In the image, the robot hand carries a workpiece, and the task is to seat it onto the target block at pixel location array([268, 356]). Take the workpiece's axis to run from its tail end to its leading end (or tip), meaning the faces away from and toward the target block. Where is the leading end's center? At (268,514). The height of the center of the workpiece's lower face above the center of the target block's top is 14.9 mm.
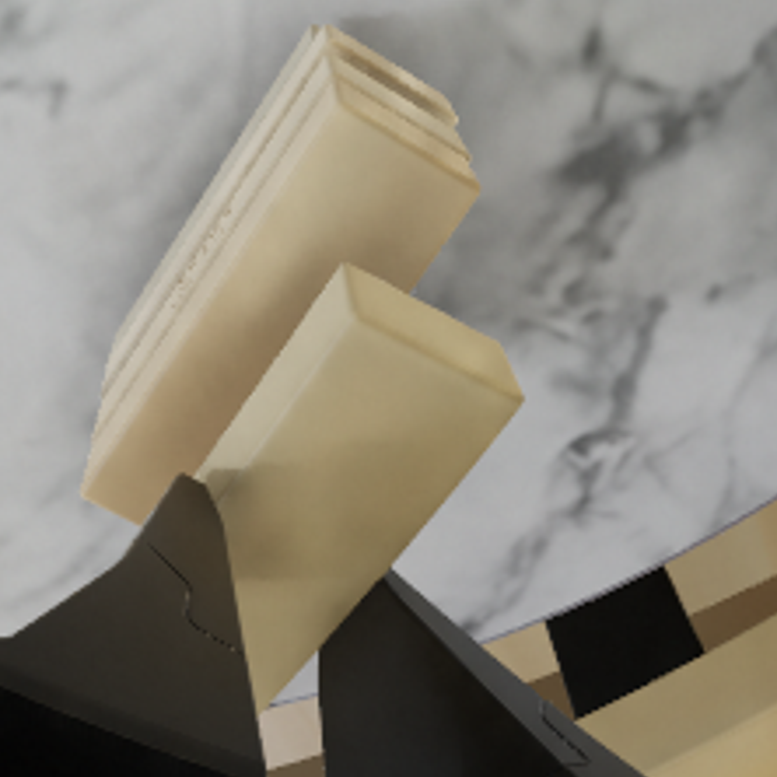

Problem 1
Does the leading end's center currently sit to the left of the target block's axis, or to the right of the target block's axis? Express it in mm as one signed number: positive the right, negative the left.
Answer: 0.1

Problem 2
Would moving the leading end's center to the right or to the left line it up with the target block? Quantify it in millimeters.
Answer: Left, 0.1 mm

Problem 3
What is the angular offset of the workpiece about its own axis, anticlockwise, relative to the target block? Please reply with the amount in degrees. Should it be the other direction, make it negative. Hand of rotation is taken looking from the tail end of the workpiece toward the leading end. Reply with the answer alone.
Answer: 1

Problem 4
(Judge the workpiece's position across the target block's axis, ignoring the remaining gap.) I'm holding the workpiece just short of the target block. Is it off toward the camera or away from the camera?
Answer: It's off away from the camera.

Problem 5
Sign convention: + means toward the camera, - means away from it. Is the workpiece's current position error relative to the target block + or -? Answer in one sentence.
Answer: The error is -.

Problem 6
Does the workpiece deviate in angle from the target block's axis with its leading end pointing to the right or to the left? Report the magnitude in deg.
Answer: Left, 2°

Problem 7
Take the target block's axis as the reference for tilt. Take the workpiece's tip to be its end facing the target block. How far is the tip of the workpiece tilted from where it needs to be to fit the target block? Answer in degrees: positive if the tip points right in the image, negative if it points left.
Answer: -2°

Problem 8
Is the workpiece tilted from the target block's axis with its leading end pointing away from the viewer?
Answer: No

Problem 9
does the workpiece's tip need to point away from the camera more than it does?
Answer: yes
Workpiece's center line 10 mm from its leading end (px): (271,561)
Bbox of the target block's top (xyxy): [74, 97, 488, 565]
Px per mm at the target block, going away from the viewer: 6.3
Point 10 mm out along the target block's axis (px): (268,391)
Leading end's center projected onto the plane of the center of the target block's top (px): (268,456)
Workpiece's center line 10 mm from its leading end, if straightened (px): (268,558)
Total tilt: 3°
